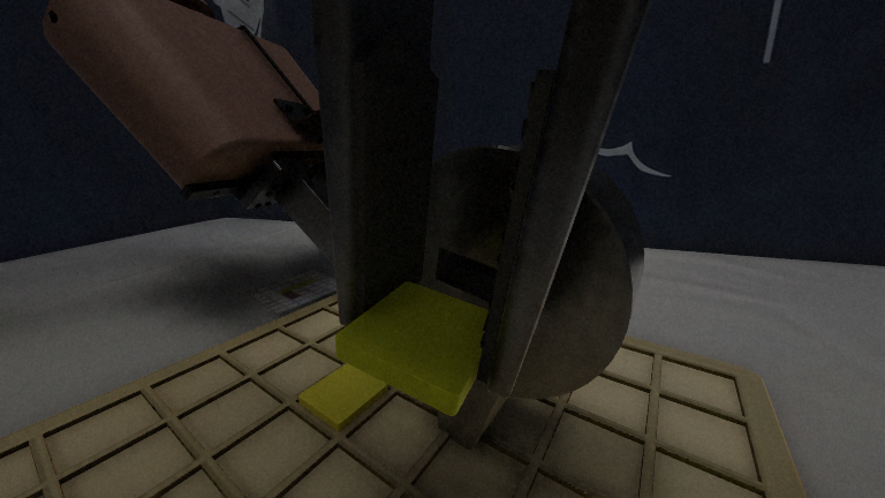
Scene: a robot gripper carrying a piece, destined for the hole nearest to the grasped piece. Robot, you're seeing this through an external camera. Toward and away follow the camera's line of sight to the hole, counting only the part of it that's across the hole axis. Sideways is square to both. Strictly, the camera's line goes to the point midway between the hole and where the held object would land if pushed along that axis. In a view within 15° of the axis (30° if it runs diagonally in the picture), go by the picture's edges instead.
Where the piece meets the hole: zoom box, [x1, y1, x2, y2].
[290, 100, 600, 410]
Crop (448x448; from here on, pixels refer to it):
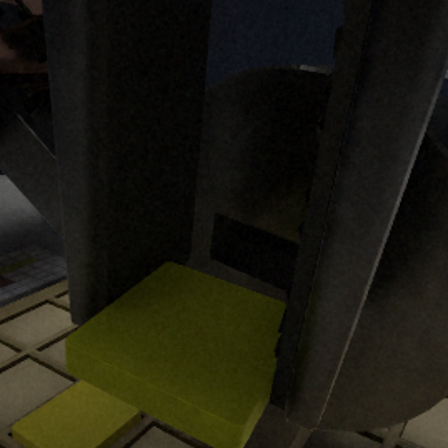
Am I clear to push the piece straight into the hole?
No. Swing the piece's rear end 8 degrees toward the top of the picture and 4 degrees further from the camera, pivoting on its leading end. Then push it straight in.
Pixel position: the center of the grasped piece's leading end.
[232, 296]
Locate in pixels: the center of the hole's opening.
[277, 261]
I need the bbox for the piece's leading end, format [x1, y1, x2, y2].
[166, 259, 309, 337]
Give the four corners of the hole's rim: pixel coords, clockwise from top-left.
[214, 212], [360, 266], [347, 318], [209, 257]
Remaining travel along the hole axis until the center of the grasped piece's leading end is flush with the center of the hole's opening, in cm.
1.58 cm
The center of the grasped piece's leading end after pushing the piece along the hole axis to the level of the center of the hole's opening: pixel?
[278, 264]
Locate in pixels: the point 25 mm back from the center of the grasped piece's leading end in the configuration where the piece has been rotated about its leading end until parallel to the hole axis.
[118, 376]
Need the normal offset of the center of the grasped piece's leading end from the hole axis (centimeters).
0.05 cm
